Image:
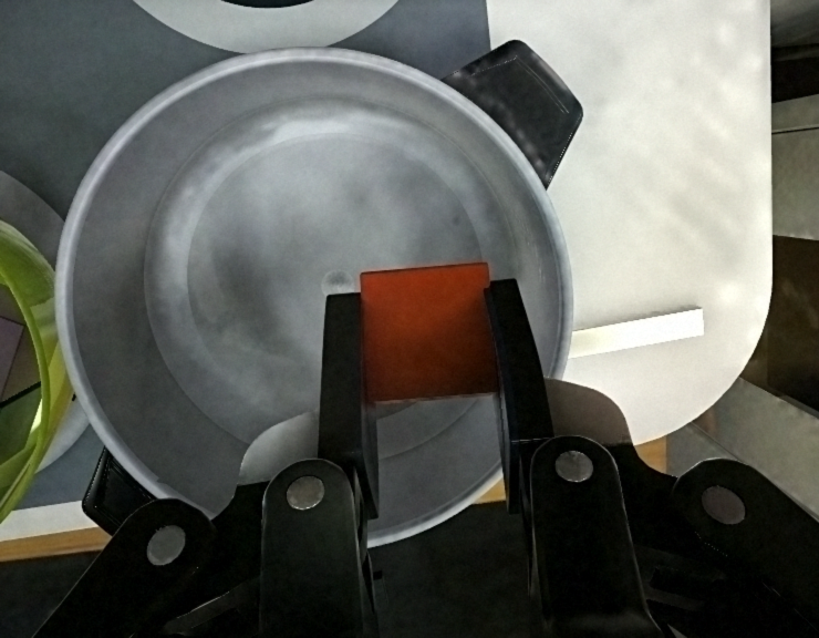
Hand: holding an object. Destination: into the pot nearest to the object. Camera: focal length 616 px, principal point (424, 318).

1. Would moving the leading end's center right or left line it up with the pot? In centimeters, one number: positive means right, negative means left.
-2.57

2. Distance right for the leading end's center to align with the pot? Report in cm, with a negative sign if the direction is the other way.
-2.57

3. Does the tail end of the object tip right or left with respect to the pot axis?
Left

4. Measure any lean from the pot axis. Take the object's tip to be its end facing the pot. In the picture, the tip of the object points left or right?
right

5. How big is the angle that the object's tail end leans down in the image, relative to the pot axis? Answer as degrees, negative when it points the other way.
-20.4

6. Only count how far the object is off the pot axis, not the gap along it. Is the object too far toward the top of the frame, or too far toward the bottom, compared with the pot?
Too far toward the bottom

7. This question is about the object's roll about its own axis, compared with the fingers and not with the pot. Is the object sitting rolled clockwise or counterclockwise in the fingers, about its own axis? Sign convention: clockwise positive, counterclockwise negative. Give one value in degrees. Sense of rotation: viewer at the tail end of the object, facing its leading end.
0.8
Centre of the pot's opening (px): (321, 320)
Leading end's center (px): (432, 345)
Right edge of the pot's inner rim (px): (563, 317)
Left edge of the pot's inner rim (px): (66, 324)
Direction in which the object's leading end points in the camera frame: [0.04, 0.15, 0.99]
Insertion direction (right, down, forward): [-0.07, -0.20, 0.98]

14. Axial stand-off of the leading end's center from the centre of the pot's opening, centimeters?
Hard to tell from nearly end-on: roughly 0.80 to 2.40 cm. A side view would help.
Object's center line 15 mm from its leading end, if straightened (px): (438, 363)
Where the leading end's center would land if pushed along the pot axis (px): (427, 332)
